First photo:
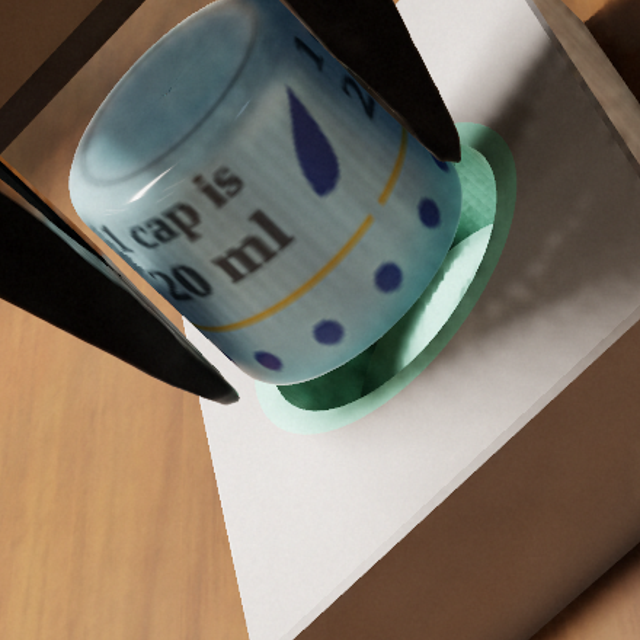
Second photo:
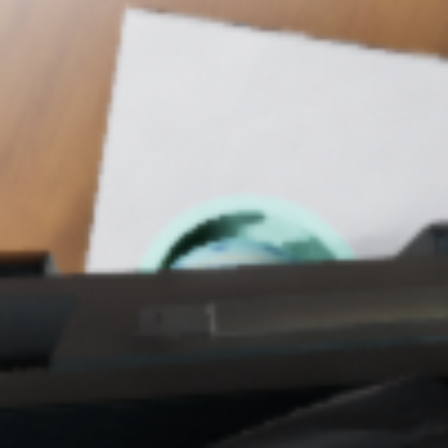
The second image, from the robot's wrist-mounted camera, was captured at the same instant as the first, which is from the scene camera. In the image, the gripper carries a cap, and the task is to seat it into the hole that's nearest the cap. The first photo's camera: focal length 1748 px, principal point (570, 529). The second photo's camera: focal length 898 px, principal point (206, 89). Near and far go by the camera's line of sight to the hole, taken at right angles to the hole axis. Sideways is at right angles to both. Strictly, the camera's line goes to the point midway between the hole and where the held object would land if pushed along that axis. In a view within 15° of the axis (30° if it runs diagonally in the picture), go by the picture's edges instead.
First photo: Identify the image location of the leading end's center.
(351, 271)
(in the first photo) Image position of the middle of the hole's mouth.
(379, 274)
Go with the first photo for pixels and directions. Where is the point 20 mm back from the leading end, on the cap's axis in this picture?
(233, 156)
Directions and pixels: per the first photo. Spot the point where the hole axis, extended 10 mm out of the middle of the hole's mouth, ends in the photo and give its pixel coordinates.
(317, 227)
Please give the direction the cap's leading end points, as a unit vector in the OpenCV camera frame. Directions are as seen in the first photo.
[0.57, 0.53, 0.63]
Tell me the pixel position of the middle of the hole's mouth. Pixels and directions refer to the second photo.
(250, 312)
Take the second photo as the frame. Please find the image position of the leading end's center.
(240, 331)
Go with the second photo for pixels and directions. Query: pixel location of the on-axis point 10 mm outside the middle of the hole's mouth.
(246, 332)
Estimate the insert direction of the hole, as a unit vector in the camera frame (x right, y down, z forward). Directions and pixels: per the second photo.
[0.12, -0.10, 0.99]
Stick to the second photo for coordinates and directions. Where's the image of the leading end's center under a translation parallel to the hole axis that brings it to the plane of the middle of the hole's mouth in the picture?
(242, 322)
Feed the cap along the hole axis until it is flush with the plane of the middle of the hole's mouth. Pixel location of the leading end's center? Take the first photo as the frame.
(376, 290)
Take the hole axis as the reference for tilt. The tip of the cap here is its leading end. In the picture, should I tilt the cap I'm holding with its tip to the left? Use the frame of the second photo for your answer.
No
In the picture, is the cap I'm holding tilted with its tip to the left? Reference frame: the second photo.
Yes
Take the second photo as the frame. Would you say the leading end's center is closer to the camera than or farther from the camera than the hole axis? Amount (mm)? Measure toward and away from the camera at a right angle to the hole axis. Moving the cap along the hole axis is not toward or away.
2.2 mm farther
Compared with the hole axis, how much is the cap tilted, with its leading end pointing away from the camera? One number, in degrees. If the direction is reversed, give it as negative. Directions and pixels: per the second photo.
1
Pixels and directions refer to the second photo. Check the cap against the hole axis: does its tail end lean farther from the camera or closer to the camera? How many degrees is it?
1° closer
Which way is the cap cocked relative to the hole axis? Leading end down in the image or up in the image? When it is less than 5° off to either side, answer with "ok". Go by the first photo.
Down
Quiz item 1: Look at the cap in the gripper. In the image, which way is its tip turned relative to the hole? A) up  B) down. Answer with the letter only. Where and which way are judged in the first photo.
B
